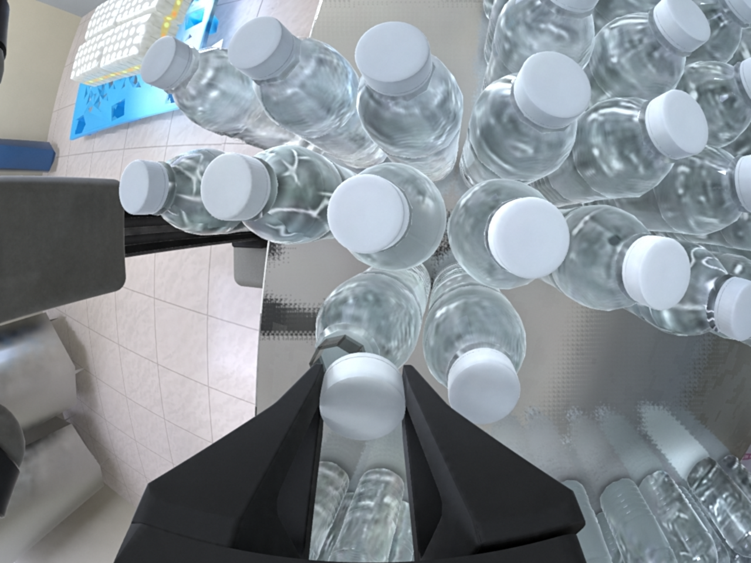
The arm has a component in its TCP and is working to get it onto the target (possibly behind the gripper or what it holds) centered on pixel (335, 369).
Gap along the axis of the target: 13.4 mm
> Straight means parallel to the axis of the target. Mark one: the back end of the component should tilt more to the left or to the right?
left
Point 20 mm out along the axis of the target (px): [318, 392]
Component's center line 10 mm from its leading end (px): [362, 403]
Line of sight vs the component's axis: 36°
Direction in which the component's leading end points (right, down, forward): [-0.02, -0.31, 0.95]
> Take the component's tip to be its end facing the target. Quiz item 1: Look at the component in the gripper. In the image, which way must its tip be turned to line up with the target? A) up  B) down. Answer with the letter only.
B
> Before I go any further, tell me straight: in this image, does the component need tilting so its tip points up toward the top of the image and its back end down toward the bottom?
No
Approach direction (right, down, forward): [0.20, -0.17, 0.96]
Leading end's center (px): [363, 385]
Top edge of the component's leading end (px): [362, 351]
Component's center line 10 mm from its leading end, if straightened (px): [355, 399]
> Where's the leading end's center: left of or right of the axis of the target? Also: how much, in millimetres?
Right, 14.5 mm
